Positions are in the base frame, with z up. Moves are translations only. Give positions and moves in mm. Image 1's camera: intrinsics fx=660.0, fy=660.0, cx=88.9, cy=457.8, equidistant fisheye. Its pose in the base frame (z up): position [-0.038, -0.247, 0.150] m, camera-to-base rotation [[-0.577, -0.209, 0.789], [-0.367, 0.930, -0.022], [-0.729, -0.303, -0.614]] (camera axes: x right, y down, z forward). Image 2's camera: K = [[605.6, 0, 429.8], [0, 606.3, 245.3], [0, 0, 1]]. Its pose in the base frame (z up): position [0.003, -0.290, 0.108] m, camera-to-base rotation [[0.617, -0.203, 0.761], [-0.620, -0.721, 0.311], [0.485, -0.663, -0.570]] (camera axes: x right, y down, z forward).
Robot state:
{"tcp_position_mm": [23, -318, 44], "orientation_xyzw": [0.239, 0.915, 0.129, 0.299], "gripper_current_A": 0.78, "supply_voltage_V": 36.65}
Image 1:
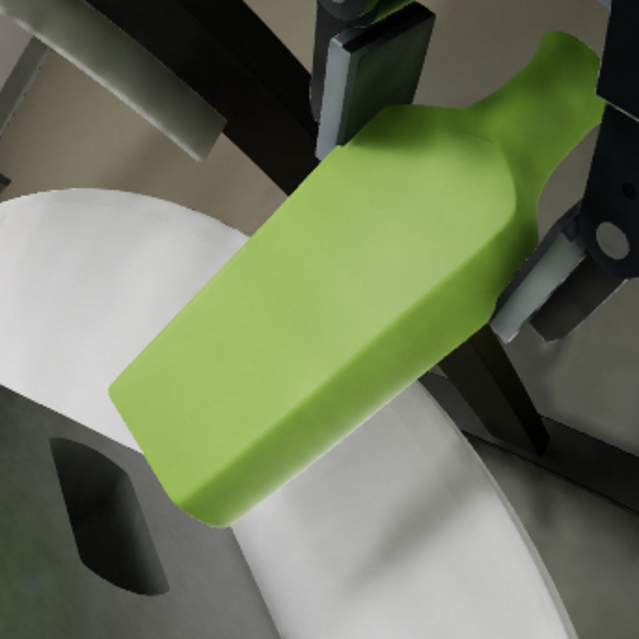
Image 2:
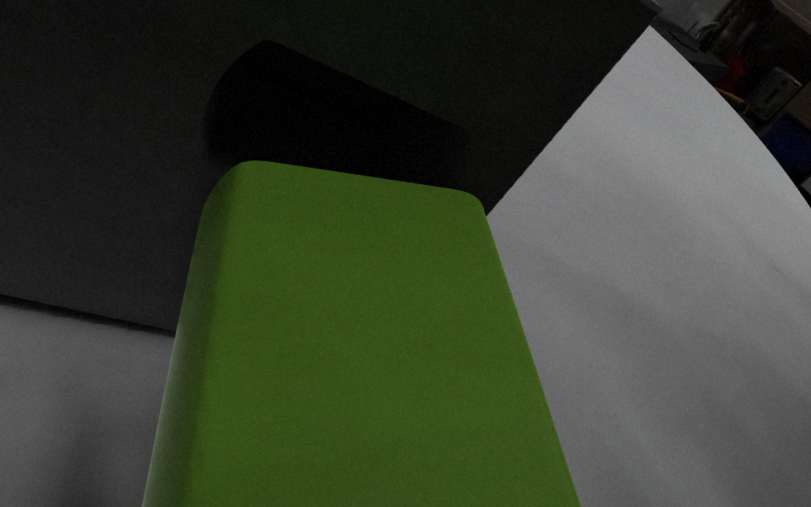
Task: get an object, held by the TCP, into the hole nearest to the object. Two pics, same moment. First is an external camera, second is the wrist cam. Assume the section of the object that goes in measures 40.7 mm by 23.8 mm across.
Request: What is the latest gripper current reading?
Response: 0.78 A
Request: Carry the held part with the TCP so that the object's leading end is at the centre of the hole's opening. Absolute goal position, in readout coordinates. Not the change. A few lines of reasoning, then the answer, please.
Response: Now at [23, -318, 44]
Move by [12, 16, 0]
x: 23 + 12 = 35
y: -318 + 16 = -302
z: 44 + 0 = 44
Final answer: [35, -302, 44]
